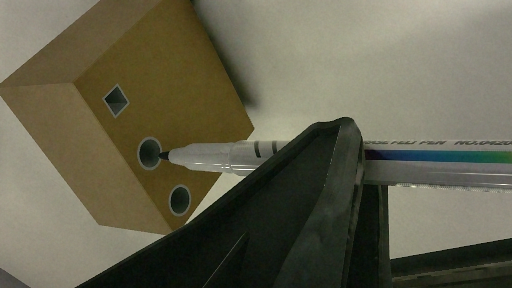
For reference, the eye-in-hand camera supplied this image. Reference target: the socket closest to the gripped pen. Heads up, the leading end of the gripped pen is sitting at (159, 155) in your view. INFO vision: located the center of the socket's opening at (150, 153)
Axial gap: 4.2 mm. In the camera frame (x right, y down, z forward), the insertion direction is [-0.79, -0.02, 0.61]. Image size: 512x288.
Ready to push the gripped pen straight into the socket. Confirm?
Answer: Not yet. Tilt the gripped pen's back end 4.9 degrees away from the camera, pivoting on its leading end. Move the gripped pen 0.06 cm up in the image. Then guide it straight in.
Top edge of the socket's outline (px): (150, 139)
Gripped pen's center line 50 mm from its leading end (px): (278, 159)
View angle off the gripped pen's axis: 38.7 degrees
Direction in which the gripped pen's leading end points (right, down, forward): [-0.74, -0.01, 0.67]
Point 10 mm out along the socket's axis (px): (171, 154)
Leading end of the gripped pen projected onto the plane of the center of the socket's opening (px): (150, 155)
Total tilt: 5.0 degrees
